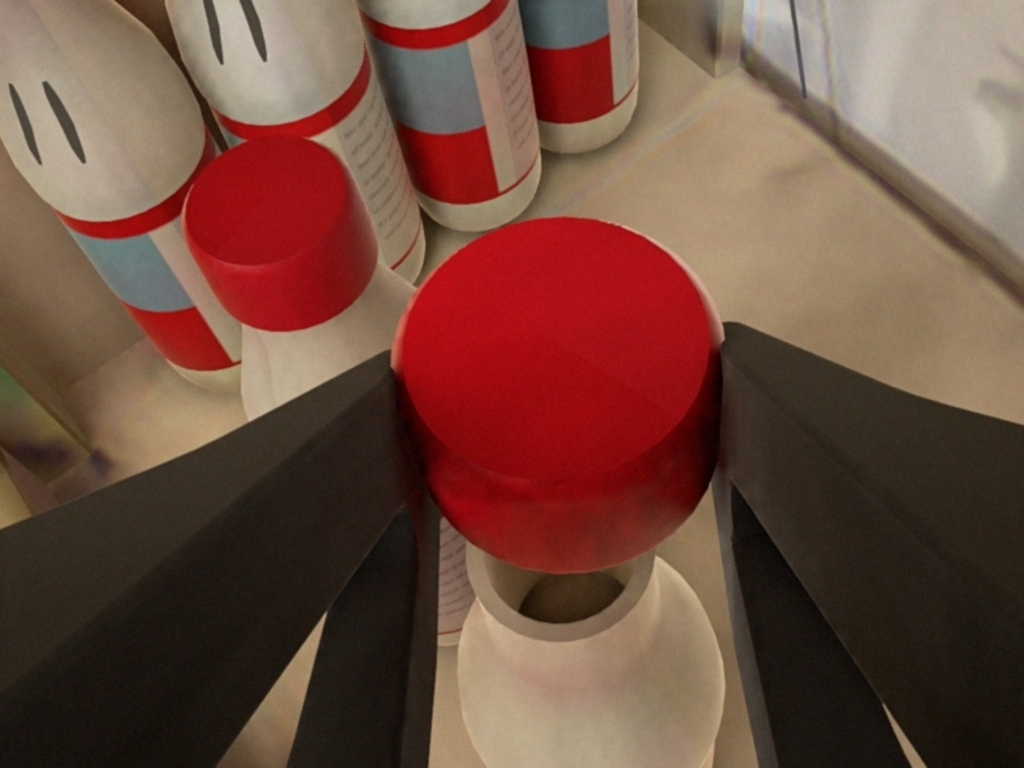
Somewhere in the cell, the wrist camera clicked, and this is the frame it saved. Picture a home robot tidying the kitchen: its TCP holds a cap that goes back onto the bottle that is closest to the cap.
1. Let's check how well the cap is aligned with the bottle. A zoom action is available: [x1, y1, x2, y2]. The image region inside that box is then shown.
[320, 188, 900, 768]
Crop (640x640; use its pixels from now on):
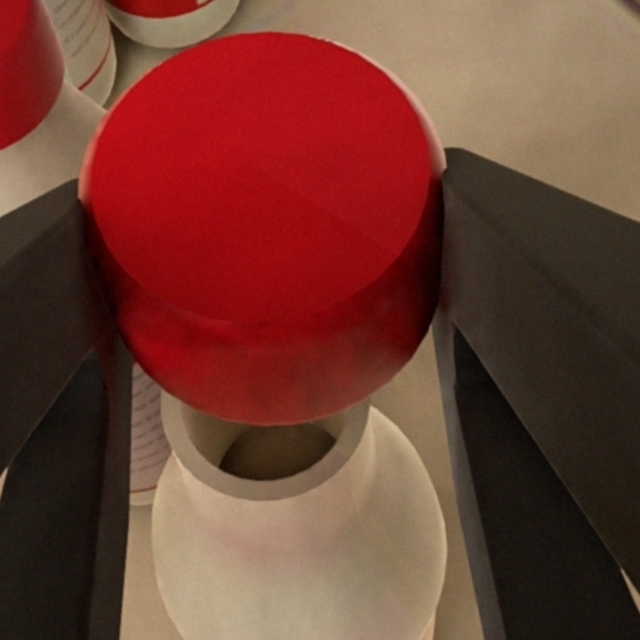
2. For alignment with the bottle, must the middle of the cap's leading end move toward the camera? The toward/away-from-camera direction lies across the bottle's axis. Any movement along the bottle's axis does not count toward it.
no
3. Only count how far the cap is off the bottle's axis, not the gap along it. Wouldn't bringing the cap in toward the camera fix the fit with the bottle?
No
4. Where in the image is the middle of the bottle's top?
(264, 397)
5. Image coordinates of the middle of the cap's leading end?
(273, 267)
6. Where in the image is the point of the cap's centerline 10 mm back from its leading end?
(263, 201)
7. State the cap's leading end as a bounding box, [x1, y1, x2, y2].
[108, 127, 442, 426]
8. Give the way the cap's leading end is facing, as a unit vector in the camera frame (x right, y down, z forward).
[0.11, 0.49, 0.87]
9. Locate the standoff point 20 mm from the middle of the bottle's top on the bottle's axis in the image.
(245, 315)
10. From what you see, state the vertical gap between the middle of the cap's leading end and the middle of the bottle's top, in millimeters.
35.0 mm
